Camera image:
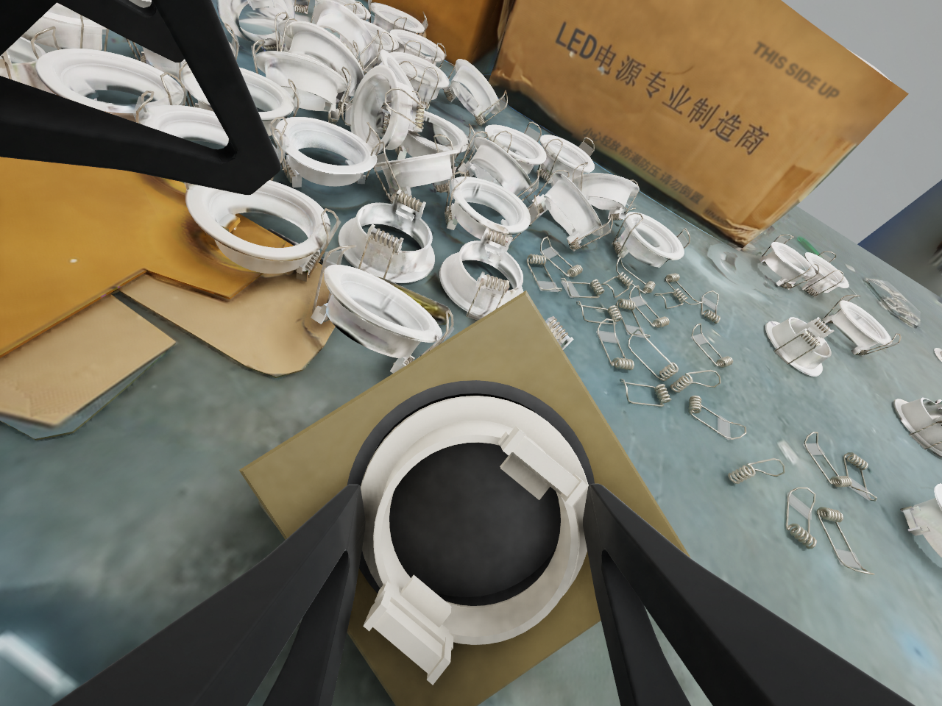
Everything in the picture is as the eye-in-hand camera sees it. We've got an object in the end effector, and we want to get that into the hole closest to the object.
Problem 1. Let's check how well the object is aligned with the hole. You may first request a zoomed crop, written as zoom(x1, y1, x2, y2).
zoom(180, 236, 650, 706)
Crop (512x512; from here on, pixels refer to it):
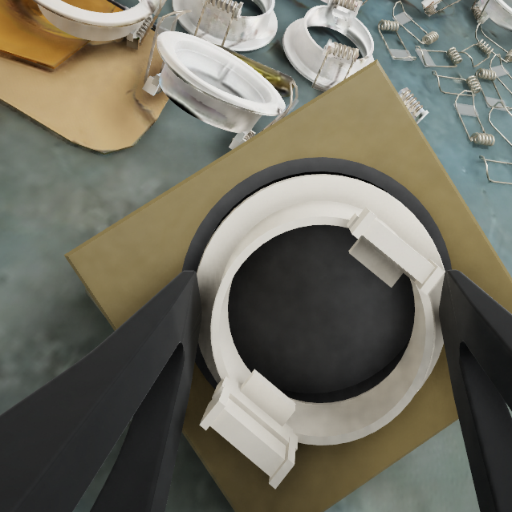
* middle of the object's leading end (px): (321, 301)
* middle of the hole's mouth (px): (319, 294)
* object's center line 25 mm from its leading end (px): (323, 343)
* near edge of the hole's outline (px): (293, 174)
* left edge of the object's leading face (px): (196, 329)
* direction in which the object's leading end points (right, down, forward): [-0.01, 0.06, 1.00]
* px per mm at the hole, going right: 3.9
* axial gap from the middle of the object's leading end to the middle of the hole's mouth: 4.8 mm
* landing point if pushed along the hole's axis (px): (319, 294)
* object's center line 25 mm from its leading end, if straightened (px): (331, 351)
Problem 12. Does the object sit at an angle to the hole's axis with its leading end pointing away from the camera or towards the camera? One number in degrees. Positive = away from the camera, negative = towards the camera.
5
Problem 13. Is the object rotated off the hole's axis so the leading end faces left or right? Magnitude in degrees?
right, 3°
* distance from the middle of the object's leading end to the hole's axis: 0.1 mm
